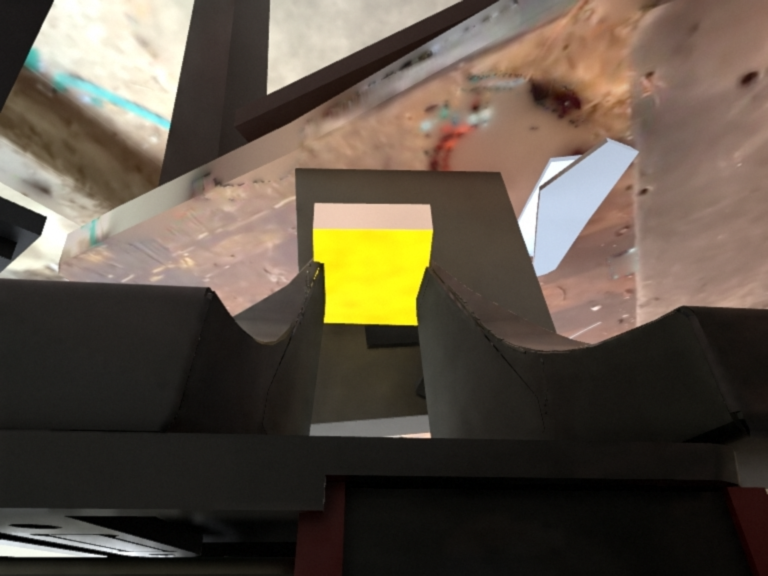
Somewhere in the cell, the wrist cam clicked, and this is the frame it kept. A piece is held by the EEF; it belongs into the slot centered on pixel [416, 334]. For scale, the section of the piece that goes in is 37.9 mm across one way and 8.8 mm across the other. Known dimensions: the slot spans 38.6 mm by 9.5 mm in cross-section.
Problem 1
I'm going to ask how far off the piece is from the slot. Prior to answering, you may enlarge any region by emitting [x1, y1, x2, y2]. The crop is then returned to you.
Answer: [230, 80, 600, 450]
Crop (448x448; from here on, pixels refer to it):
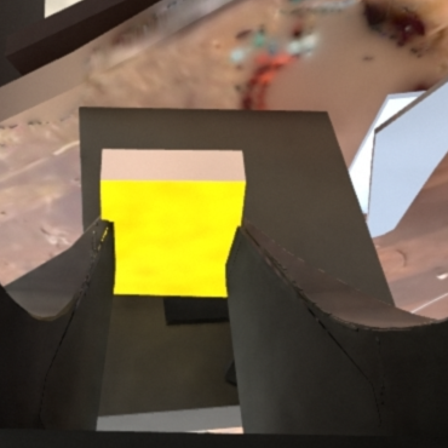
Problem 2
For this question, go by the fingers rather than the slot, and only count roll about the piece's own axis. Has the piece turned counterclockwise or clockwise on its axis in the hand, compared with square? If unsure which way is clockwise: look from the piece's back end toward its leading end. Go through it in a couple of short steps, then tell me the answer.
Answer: Across its leading end, its midline runs from [103, 279] to [231, 284]
Square in the fingers, that would run from [104, 278] to [231, 285]
So it's rolled about 2° counterclockwise
Answer: counterclockwise
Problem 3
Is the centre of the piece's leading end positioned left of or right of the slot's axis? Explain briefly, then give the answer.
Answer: Leading end at [168, 282], slot at [226, 308]
Gap along the axis ≈ 8.8 mm
Pushed straight in, it lands at [165, 296]
Its miss has a component of 61.9 px left
Scale that way ≈ 3.24 px/mm
Offset = 61.9 / 3.24 = 19.1 mm
Answer: left
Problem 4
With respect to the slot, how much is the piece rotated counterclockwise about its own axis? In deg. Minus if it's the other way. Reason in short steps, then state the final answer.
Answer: Across its leading end, its midline runs from [103, 279] to [231, 284]
Matched to the slot, that would run from [103, 285] to [230, 279]
So it's rolled about 5° clockwise
Answer: -5
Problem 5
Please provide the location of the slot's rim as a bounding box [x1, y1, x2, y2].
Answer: [162, 292, 288, 325]
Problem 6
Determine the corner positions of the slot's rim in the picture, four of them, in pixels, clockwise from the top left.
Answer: [162, 297], [282, 292], [288, 319], [166, 325]
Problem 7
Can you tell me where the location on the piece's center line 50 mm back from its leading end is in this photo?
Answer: [190, 171]
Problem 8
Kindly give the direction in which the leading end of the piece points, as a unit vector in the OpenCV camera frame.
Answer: [-0.13, 0.53, 0.84]
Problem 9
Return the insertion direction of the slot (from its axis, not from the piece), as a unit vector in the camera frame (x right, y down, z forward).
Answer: [-0.14, 0.53, 0.83]
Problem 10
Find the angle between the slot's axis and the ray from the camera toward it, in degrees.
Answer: 30°
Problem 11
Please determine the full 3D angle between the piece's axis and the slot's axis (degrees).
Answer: 1°
